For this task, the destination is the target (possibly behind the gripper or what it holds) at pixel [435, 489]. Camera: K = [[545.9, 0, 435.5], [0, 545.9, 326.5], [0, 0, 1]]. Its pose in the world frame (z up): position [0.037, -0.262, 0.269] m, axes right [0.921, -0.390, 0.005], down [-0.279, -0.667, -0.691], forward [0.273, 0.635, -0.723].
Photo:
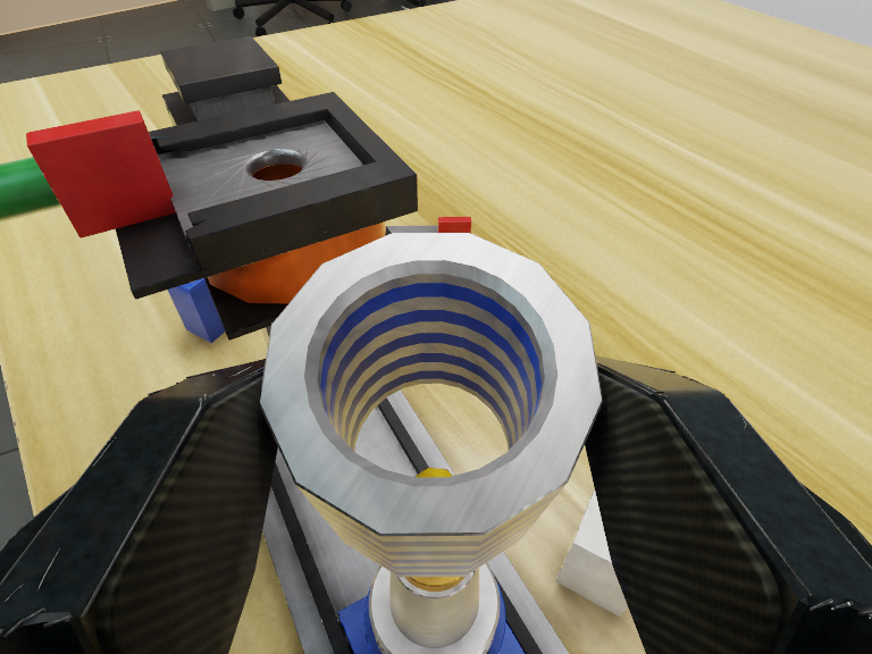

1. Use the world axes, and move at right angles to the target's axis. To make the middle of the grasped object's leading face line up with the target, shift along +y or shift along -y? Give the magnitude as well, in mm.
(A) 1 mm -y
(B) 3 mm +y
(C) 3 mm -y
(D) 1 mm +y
D
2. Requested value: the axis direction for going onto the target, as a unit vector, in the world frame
[0.00, 0.00, -1.00]
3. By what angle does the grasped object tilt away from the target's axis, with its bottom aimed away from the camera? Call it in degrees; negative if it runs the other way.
13.3
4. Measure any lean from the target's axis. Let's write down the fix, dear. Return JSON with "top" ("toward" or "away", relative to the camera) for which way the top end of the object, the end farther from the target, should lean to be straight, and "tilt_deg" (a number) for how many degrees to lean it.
{"top": "away", "tilt_deg": 13.3}
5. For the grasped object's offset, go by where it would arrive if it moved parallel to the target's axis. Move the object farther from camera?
Yes
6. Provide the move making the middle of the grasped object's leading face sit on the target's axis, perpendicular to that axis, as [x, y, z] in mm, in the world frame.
[1.5, 1.4, 0.0]
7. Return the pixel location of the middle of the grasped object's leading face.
(431, 456)
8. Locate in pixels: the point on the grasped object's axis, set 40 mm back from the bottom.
(431, 372)
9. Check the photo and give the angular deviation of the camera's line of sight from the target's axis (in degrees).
27.1°
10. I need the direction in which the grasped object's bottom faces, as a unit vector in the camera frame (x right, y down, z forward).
[-0.01, 0.51, 0.86]
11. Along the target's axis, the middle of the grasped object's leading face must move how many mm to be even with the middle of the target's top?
18 mm
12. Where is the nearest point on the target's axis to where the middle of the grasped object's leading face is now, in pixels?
(435, 448)
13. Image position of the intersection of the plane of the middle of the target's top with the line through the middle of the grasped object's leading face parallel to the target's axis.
(431, 497)
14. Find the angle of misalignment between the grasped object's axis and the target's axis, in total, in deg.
13.3°
